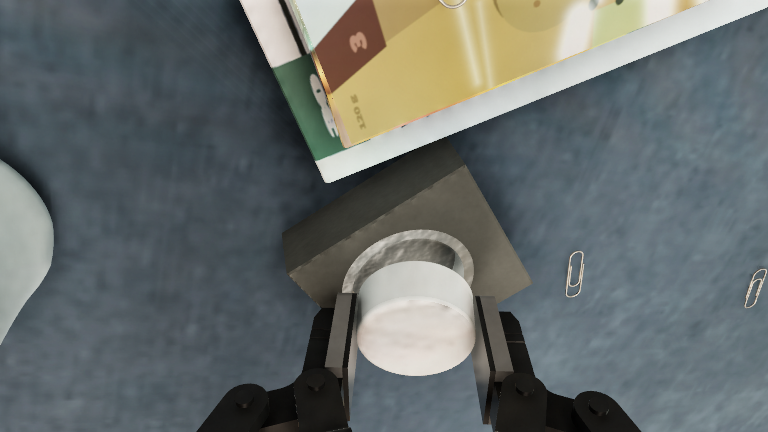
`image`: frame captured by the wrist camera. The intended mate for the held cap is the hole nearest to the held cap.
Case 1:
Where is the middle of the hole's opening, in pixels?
(409,284)

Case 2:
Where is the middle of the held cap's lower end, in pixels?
(415,302)

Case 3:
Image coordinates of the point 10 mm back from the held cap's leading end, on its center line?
(415,324)

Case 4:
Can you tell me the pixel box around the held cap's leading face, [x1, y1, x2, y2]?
[357, 260, 473, 339]

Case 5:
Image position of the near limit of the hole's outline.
(393,243)

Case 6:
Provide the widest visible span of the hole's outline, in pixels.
115 px

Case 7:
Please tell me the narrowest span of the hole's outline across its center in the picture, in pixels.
83 px

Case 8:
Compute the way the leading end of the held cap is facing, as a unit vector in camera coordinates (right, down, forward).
[0.03, -0.62, 0.78]

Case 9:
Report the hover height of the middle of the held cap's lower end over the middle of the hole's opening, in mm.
7.3 mm

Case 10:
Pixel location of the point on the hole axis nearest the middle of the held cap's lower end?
(414,298)

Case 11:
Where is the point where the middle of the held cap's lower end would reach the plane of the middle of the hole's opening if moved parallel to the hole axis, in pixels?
(409,288)

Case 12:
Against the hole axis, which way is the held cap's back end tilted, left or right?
left

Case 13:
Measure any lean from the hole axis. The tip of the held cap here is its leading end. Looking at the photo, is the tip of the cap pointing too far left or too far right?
It's pointing too far right.

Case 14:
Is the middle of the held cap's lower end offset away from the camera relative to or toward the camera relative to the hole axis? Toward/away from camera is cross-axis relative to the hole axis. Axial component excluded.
away

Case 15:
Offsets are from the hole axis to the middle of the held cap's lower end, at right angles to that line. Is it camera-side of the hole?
No.
